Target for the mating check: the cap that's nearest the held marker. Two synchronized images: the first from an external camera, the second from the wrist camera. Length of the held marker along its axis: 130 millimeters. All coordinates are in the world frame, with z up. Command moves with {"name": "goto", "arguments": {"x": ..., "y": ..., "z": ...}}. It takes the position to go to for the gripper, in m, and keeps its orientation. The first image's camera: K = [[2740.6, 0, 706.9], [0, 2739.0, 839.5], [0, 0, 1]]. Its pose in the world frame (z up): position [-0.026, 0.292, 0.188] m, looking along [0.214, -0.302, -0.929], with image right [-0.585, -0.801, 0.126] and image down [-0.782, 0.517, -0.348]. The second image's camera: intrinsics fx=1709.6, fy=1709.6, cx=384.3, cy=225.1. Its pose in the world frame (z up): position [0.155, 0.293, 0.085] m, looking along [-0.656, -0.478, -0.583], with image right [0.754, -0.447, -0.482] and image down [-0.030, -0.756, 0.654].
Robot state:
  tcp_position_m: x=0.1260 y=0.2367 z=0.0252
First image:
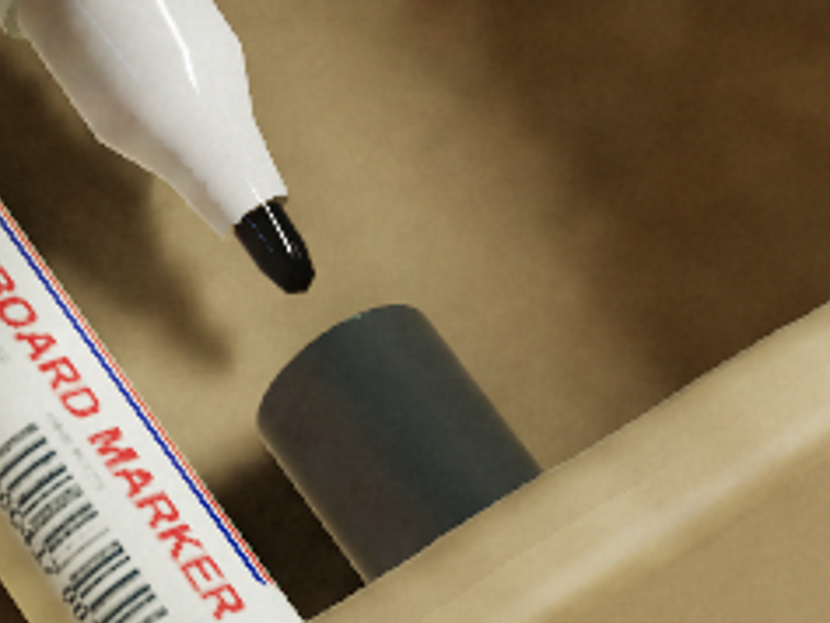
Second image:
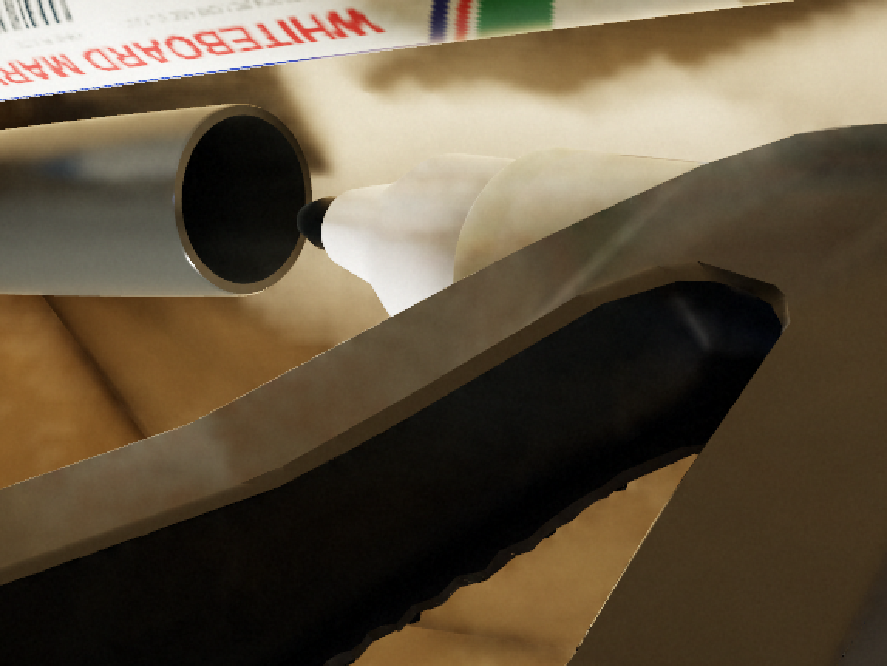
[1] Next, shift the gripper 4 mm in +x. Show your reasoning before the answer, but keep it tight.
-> Now at x=0.1260 y=0.2367 z=0.0252
Move by x=0.0040 y=0.0000 z=0.0000
x: 0.1260 + 0.0040 = 0.1300
y: 0.2367 + 0.0000 = 0.2367
z: 0.0252 + 0.0000 = 0.0252
Final answer: {"name": "goto", "arguments": {"x": 0.1300, "y": 0.2367, "z": 0.0252}}
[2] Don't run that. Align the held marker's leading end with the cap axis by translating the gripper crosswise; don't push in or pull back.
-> {"name": "goto", "arguments": {"x": 0.1260, "y": 0.2381, "z": 0.0240}}
